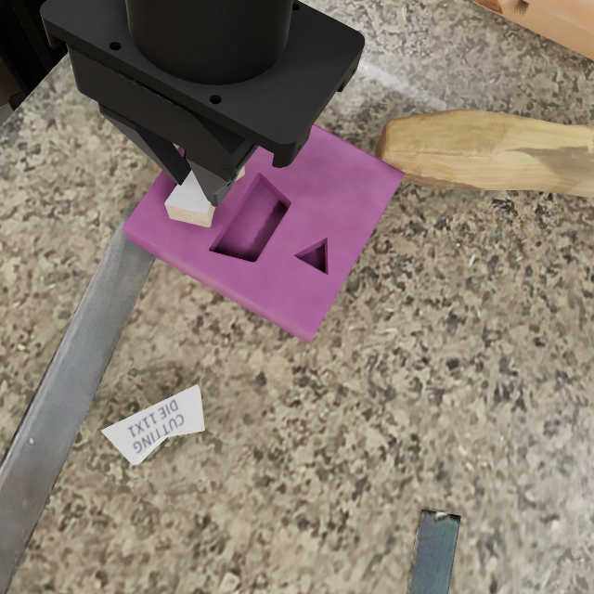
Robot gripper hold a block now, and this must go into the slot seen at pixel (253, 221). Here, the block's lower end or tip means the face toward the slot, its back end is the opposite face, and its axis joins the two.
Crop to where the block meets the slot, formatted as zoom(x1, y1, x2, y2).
zoom(40, 40, 340, 340)
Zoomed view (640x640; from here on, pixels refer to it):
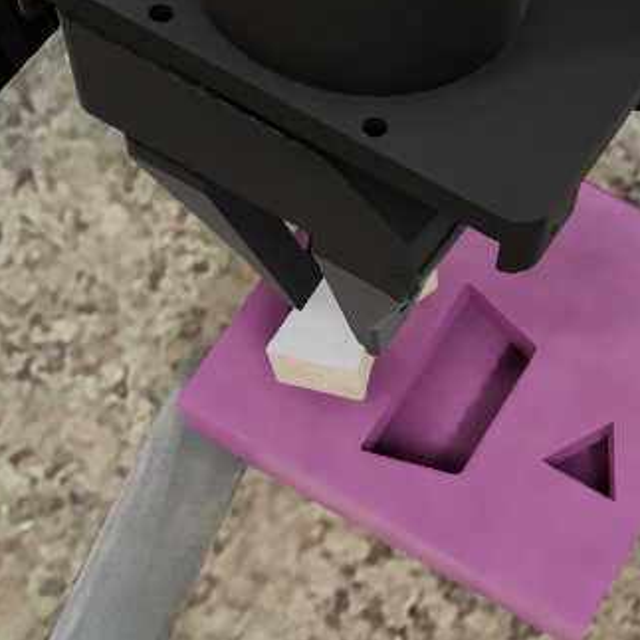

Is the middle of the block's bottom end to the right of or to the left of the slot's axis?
Left

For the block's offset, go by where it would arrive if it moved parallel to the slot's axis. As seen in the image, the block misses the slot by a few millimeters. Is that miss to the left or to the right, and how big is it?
To the left, 21.3 mm

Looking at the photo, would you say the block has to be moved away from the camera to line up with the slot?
No

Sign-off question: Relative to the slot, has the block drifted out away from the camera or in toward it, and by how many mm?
Out away from the camera, 18.1 mm
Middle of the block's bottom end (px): [365, 322]
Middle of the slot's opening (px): [456, 387]
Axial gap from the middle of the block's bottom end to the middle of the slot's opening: 1.0 mm
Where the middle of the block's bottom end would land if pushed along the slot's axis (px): [365, 324]
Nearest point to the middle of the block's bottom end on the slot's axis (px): [456, 385]
